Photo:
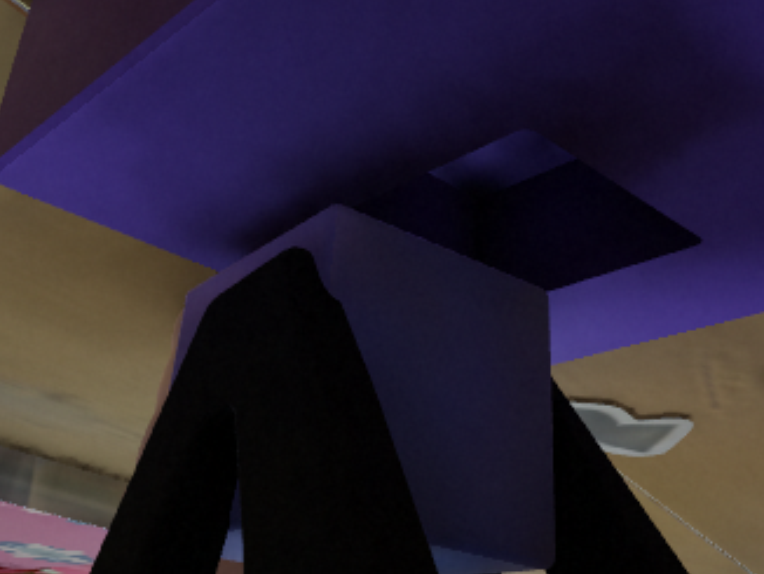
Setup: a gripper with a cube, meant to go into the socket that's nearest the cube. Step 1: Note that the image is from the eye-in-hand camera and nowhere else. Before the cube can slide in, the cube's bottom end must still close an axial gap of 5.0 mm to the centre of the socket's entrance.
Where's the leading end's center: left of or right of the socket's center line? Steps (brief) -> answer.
Leading end at [361, 288], socket at [498, 237]
Gap along the axis ≈ 5.0 mm
Pushed straight in, it lands at [363, 246]
Its miss has a component of 134.2 px left
Scale that way ≈ 9.2 px/mm
Offset = 134.2 / 9.2 = 14.6 mm
Answer: left
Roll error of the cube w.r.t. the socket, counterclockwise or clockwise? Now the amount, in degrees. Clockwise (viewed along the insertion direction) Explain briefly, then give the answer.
Across its leading end, its midline runs from [251, 247] to [458, 324]
Matched to the socket, that would run from [259, 242] to [448, 327]
So it's rolled about 6° counterclockwise
Answer: 6° counterclockwise
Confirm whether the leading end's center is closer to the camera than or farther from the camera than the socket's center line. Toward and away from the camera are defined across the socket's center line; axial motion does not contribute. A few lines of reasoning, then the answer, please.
Leading end at [361, 288], socket at [498, 237]
Gap along the axis ≈ 5.0 mm
Pushed straight in, it lands at [363, 246]
Its miss has a component of 13.7 px farther from the camera
Scale that way ≈ 4.09 px/mm
Offset = 13.7 / 4.09 = 3.3 mm
Answer: farther
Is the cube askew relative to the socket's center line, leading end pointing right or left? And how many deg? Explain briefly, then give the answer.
Leading end at [361, 288]
10 mm back along its center line: [353, 377]
If it were straight, that would be at [355, 377]
The difference has a component of 1.9 px left
At about 9.64 px/mm, that's 1.9 / 9.64 = 0.2 mm
Its back end leans asin(0.2 / 10) = 1° that way, so its leading end points right
Answer: 1° right
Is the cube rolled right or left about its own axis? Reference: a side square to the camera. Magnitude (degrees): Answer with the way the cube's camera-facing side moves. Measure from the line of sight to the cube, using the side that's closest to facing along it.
35° right
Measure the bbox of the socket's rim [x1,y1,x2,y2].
[298, 126, 707, 313]
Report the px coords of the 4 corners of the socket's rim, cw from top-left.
[298, 232], [527, 126], [707, 242], [478, 313]
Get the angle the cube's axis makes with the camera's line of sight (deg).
67
